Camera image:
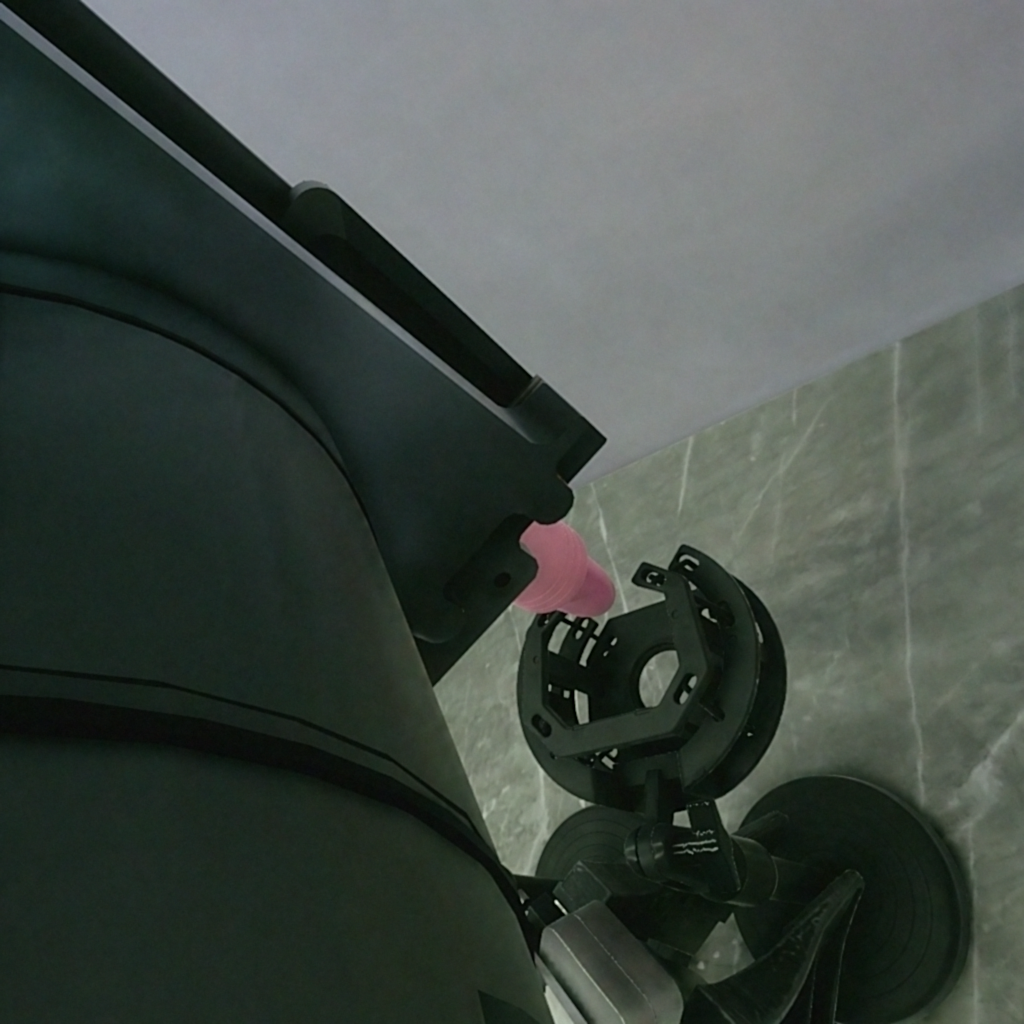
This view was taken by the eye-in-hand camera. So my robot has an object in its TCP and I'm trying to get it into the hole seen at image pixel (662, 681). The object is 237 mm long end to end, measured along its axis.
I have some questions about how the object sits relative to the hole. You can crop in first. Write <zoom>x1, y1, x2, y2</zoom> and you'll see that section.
<zoom>530, 530, 790, 790</zoom>
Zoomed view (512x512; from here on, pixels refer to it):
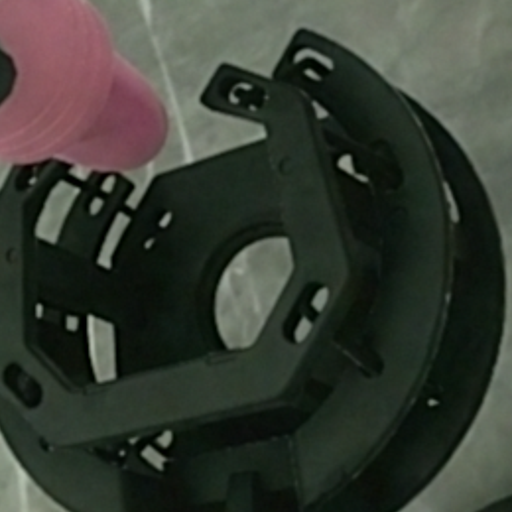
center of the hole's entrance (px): (260, 297)
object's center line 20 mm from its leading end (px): (80, 101)
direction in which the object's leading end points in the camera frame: [0.57, 0.36, 0.74]
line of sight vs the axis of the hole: 32°
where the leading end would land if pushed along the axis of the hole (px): (258, 208)
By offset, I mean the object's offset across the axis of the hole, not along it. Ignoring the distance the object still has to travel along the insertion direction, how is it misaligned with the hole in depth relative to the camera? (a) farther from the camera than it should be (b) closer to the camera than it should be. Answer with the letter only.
a
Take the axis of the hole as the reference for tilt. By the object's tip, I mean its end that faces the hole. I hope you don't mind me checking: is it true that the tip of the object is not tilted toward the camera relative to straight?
Yes
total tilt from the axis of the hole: 7°
